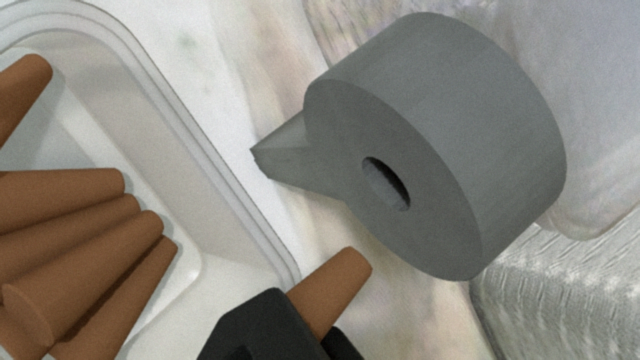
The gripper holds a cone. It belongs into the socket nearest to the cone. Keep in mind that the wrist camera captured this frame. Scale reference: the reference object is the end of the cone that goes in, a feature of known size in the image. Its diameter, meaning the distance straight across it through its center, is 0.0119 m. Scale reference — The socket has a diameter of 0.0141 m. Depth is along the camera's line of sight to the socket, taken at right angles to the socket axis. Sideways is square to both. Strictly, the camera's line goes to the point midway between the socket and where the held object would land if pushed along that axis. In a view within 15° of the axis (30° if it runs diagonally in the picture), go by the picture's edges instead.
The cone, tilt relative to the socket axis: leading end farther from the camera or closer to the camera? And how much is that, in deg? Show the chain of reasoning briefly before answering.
If it were straight, the cone would be seen about 71° from end-on
It's seen about 83° from end-on
Its back end leans 83 - 71 = 12° farther from the camera, so its leading end points closer to the camera
Answer: closer, 12°
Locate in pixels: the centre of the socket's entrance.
(385, 184)
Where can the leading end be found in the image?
(362, 256)
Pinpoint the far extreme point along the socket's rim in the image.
(376, 193)
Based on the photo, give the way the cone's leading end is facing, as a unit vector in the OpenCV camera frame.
[0.71, -0.69, 0.16]
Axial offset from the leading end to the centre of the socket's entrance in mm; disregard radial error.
13.9 mm
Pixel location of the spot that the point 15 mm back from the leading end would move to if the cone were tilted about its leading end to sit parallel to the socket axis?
(307, 303)
